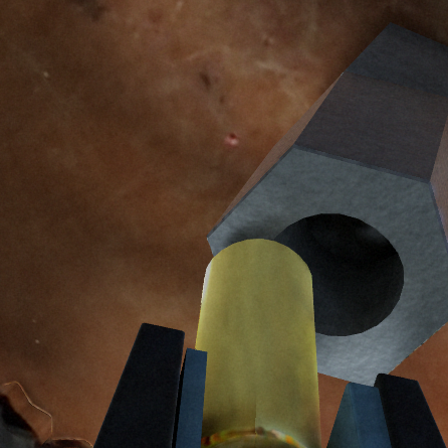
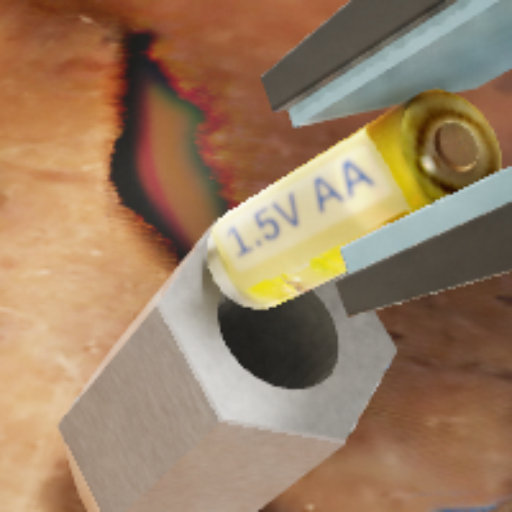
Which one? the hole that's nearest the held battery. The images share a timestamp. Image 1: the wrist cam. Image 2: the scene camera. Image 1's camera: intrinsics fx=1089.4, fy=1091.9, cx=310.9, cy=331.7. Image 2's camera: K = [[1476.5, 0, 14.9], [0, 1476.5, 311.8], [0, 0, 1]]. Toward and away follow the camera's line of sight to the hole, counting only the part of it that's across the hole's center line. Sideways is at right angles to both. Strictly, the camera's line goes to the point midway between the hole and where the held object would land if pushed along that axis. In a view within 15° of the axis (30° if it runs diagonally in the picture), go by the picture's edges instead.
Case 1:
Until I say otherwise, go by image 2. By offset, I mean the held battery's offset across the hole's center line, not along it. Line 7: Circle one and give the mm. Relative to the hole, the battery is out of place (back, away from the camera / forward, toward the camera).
Back, away from the camera, 1.6 mm
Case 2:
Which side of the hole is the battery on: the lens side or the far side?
the far side
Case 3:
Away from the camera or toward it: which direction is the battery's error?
Away from the camera.
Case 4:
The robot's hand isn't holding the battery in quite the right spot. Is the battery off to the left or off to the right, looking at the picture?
It's off to the left.
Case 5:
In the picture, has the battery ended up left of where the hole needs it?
Yes
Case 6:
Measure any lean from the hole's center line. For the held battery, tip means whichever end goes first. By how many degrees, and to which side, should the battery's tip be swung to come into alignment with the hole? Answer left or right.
11 degrees, right
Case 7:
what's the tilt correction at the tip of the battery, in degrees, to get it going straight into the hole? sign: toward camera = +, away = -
+6°
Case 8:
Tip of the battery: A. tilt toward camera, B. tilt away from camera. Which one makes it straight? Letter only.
A
